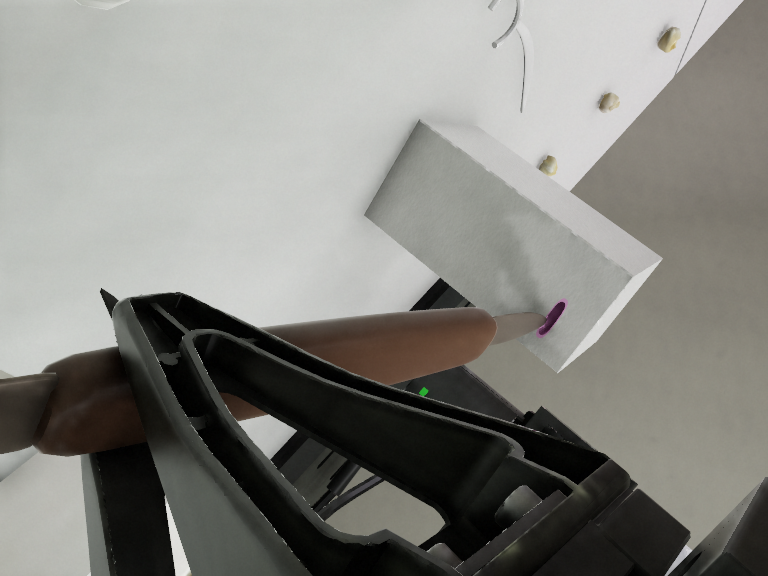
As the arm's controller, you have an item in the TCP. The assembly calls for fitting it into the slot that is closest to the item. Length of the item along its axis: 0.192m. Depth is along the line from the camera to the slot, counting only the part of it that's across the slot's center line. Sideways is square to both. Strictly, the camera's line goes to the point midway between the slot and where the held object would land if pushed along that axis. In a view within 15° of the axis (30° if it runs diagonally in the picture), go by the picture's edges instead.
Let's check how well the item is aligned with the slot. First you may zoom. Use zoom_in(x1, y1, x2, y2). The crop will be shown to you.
zoom_in(450, 270, 580, 400)
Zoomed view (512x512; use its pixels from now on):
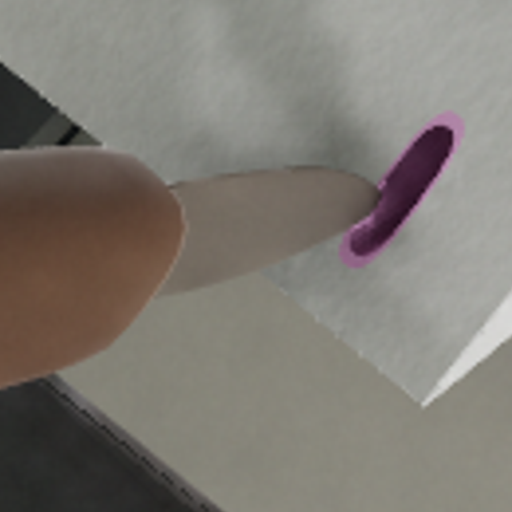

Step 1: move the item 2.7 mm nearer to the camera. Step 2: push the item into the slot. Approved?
Not yet. Swing the item's rear end 9 deg toward the bottom of the picture and 4 deg nearer to the camera, pivoting on its leading end. Then make that move, and push it straight in.

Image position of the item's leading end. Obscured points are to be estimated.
(373, 205)

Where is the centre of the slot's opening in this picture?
(401, 191)

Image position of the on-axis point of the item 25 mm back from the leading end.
(231, 229)

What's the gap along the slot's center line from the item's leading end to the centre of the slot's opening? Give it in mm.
0.1 mm

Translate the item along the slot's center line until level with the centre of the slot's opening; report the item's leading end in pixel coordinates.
(373, 205)
